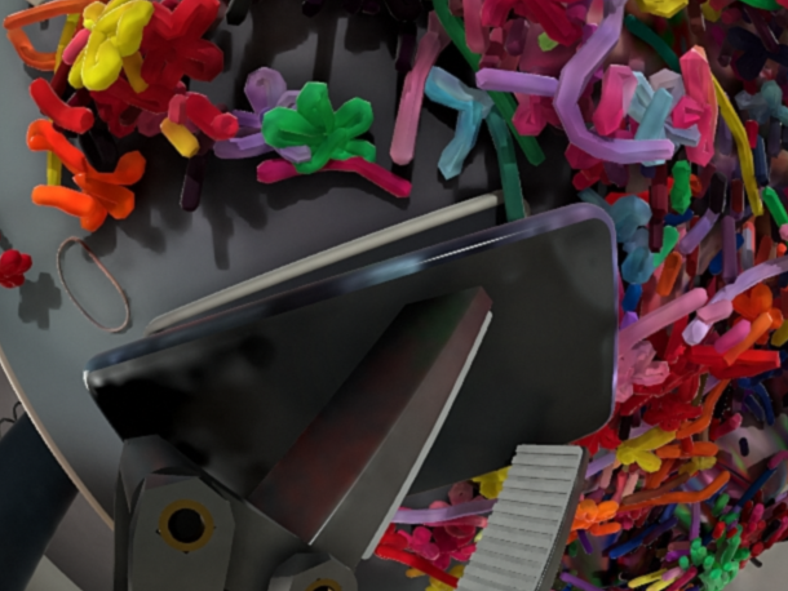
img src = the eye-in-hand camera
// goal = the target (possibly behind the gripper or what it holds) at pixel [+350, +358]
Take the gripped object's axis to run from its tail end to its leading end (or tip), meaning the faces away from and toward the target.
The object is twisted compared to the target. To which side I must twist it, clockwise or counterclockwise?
Counterclockwise
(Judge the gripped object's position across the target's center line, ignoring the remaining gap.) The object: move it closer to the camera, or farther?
Farther
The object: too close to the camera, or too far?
Too close
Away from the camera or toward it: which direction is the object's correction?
Away from the camera.
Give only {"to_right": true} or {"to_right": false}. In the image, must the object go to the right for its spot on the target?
{"to_right": false}
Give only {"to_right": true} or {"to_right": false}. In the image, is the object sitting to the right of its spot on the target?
{"to_right": true}
